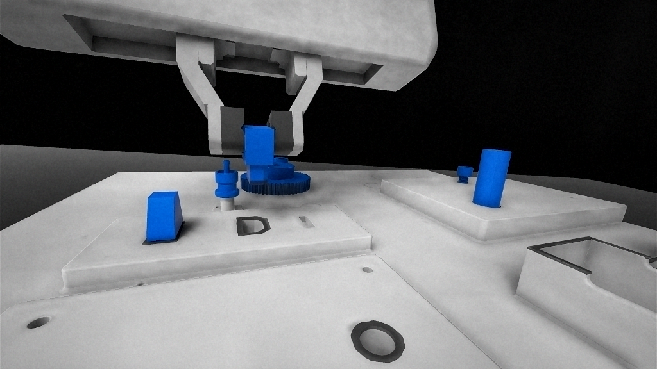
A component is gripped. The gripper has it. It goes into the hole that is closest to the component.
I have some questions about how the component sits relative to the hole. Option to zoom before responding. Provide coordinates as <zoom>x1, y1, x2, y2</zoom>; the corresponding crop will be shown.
<zoom>170, 100, 350, 280</zoom>
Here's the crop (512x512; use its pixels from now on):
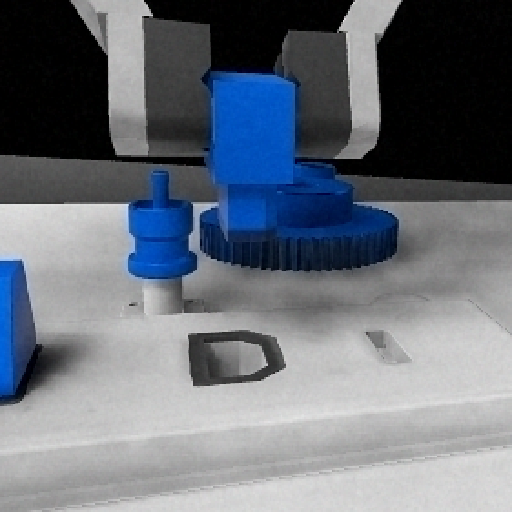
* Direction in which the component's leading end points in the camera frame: [-0.07, 0.96, 0.27]
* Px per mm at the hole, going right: 6.0
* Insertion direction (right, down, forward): [-0.06, 0.97, 0.23]
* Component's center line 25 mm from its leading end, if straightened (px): (246, 82)

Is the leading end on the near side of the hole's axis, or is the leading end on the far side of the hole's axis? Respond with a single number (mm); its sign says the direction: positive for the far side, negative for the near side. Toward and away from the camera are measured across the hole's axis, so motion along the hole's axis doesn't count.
4.3

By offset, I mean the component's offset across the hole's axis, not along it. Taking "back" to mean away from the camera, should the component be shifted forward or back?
forward
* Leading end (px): (246, 229)
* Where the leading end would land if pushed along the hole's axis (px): (246, 345)

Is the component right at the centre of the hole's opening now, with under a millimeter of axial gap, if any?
No

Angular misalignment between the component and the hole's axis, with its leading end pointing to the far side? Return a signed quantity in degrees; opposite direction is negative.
2.4

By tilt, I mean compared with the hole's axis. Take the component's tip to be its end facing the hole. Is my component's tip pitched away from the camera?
Yes.
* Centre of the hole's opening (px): (235, 355)
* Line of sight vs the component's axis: 74.8°
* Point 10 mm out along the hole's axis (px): (235, 300)
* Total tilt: 2.4°
